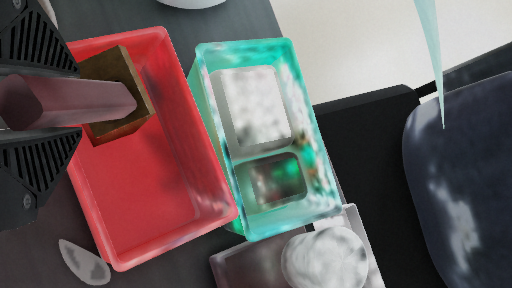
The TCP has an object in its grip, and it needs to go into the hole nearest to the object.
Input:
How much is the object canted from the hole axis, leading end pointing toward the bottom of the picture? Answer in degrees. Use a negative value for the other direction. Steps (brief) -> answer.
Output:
Leading end at (120, 100)
50 mm back along its center line: (85, 101)
If it were straight, that would be at (95, 102)
The difference has a component of 1.0 px toward the top of the picture
At about 1.97 px/mm, that's 1.0 / 1.97 = 0.5 mm
Its tail end leans asin(0.5 / 50) = 1° that way, so its leading end points toward the bottom of the picture
Final answer: 1
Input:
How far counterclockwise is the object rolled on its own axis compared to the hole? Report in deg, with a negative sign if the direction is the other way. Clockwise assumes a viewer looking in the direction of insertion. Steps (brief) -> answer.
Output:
Across its leading end, its midline runs from (110, 87) to (129, 113)
Matched to the hole, that would run from (113, 85) to (126, 115)
So it's rolled about 12° counterclockwise
Final answer: 12
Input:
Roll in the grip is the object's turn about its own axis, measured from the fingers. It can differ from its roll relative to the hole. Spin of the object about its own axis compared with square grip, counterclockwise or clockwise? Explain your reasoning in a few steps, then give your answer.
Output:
Across its leading end, its midline runs from (110, 87) to (129, 113)
Square in the fingers, that would run from (119, 84) to (120, 116)
So it's rolled about 35° counterclockwise
Final answer: counterclockwise
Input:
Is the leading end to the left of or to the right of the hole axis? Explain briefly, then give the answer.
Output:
Leading end at (120, 100), hole at (111, 100)
Gap along the axis ≈ 2.7 mm
Pushed straight in, it lands at (121, 100)
Its miss has a component of 9.3 px right
Scale that way ≈ 1.62 px/mm
Offset = 9.3 / 1.62 = 5.7 mm
Final answer: right
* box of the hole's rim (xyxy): [91, 79, 131, 121]
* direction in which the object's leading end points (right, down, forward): [0.07, -0.10, 0.99]
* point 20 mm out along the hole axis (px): (102, 101)
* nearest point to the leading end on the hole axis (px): (110, 100)
